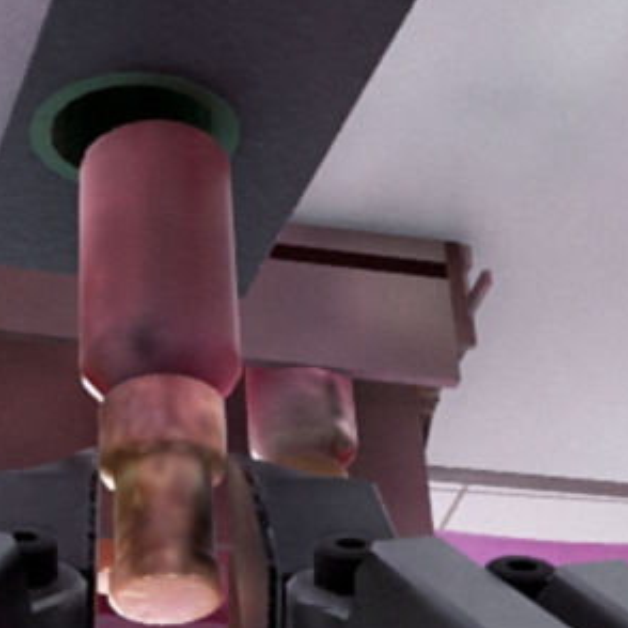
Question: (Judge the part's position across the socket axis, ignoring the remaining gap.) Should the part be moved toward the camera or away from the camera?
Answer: away from the camera

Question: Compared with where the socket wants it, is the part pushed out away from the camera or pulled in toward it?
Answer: Pulled in

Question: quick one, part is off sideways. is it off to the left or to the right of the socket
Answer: to the right

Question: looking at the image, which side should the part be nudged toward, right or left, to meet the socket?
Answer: left
